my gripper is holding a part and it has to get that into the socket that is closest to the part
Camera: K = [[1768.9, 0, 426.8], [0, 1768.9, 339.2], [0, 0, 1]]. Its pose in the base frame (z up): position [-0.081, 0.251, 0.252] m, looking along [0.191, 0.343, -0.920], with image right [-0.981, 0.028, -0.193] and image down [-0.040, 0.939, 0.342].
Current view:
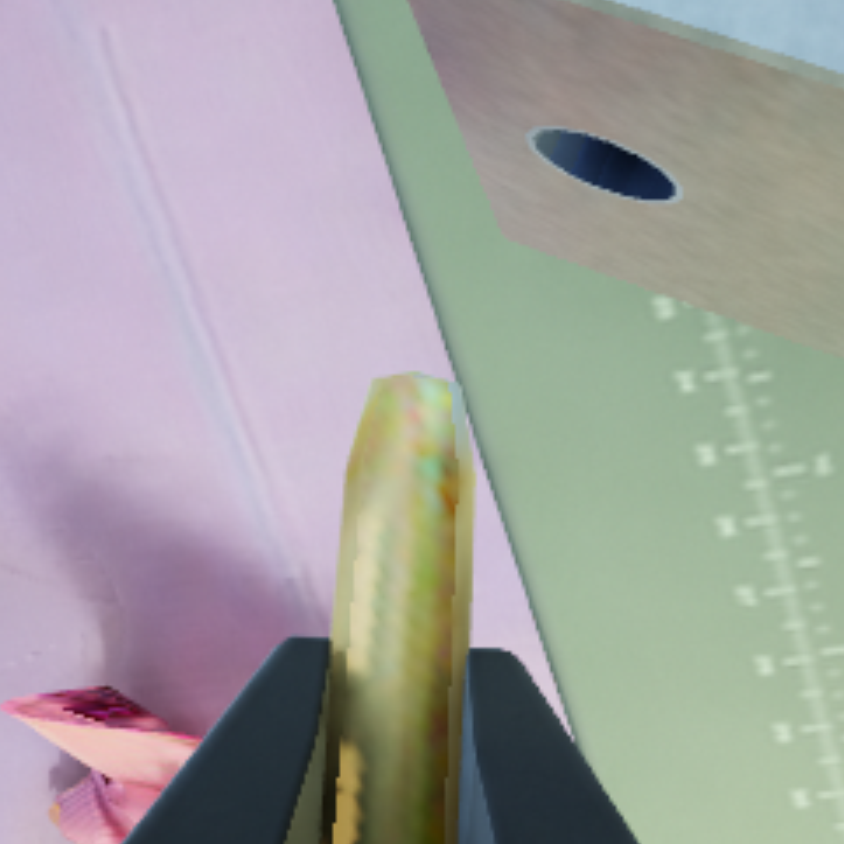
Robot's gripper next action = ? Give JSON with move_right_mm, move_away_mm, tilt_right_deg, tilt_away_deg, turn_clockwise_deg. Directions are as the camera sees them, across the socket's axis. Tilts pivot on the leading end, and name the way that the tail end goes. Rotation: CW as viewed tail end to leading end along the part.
{"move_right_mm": 6.3, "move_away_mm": 0.1, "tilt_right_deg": -19, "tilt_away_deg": 0, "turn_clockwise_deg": 0}
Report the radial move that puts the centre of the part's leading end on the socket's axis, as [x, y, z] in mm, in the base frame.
[-5.8, 2.4, -0.2]
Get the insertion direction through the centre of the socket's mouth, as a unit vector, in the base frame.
[-0.31, -0.79, -0.54]
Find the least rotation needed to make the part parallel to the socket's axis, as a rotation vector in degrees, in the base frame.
[4, 9, -16]
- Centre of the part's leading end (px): [416, 370]
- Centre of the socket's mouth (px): [604, 166]
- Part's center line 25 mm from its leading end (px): [393, 757]
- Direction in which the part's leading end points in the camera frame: [0.06, -0.99, 0.16]
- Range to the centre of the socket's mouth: 12.1 cm
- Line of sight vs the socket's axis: 73°
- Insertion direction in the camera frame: [0.38, -0.91, 0.16]
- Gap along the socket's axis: 0.0179 m
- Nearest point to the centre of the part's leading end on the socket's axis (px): [504, 407]
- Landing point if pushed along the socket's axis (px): [518, 130]
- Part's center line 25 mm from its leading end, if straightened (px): [265, 728]
